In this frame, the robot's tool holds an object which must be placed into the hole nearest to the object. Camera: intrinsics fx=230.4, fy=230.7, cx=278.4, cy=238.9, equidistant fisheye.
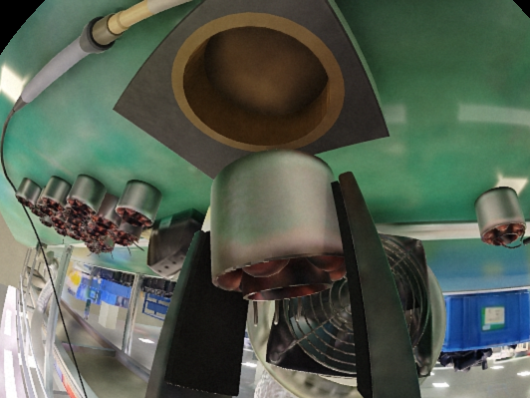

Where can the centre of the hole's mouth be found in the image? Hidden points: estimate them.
(253, 95)
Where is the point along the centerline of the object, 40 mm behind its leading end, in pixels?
(289, 303)
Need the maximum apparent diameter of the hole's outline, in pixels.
149 px
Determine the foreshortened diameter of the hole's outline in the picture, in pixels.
117 px
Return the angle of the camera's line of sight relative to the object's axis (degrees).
56.4°
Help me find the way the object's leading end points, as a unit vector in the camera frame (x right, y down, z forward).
[-0.13, -0.92, 0.37]
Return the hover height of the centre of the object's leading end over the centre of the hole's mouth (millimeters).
19.9 mm
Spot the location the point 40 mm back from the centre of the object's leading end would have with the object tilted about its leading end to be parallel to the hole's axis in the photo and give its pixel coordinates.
(254, 303)
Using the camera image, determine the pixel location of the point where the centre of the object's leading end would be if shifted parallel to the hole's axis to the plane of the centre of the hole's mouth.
(280, 151)
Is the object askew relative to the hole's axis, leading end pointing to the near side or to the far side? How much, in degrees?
far side, 4.5°
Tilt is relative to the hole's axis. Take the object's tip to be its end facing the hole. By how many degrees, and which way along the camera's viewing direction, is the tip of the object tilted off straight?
4.5° away from the camera
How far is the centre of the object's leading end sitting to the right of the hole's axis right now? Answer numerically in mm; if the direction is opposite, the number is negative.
14.8
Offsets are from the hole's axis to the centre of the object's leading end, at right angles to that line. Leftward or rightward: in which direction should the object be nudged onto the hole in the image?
Leftward
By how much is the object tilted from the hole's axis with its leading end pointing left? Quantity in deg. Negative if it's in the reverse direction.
14.6
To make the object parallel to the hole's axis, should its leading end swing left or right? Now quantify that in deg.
right, 14.6°
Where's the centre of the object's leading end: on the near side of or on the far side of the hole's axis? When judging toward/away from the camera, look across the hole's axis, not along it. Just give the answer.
far side
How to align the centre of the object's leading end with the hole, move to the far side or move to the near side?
near side
